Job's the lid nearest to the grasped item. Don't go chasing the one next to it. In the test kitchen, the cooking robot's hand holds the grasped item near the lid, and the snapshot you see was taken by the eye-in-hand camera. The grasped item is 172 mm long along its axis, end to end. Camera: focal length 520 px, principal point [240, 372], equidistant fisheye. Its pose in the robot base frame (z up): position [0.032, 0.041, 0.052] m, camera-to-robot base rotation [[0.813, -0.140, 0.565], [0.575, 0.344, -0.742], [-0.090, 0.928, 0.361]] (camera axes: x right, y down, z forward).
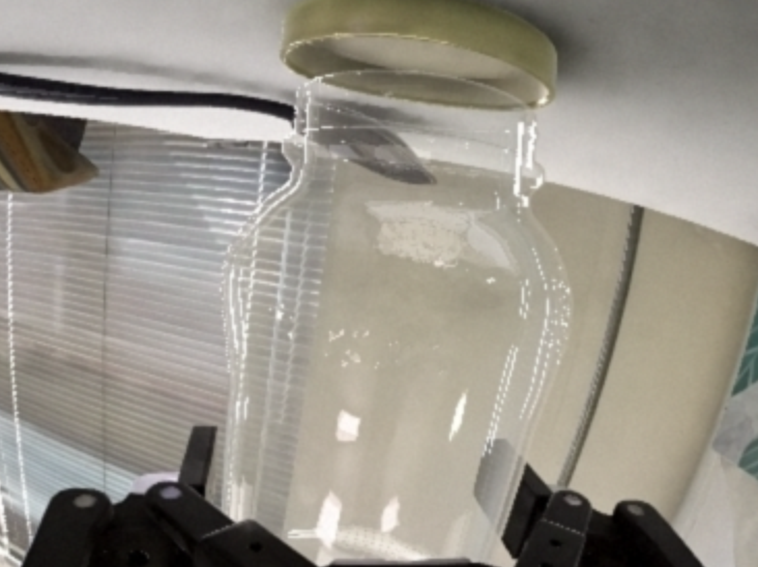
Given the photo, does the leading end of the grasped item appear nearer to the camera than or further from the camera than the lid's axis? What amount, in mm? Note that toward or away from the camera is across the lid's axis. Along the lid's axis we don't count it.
Unclear from this view: probably between 5.0 mm nearer and 5.0 mm further. I'd look again from closer, or from another side.

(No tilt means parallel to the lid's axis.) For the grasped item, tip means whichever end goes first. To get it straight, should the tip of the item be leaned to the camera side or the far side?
Lean it 3° to the camera side.

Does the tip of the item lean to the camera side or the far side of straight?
It leans to the far side, by 3°.

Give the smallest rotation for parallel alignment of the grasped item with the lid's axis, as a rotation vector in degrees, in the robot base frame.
[4, 1, 0]

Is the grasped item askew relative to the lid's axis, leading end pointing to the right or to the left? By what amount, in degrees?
2° left

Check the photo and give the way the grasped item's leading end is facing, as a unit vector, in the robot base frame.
[0.02, -0.06, -1.00]

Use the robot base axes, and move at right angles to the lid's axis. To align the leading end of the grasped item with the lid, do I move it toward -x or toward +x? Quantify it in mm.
2.8 mm -x

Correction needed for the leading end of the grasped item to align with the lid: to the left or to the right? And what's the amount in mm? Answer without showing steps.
0.6 mm left

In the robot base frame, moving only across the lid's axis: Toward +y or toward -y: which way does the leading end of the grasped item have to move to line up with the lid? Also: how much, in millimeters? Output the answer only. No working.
1.4 mm +y
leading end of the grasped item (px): [417, 103]
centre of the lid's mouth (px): [417, 78]
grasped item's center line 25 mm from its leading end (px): [410, 202]
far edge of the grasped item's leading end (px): [414, 125]
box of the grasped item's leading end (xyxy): [297, 67, 536, 129]
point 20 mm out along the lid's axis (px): [409, 157]
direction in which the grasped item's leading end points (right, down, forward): [0.07, -0.95, -0.30]
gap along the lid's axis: 5.9 mm
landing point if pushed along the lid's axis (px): [419, 81]
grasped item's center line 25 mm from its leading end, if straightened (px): [405, 201]
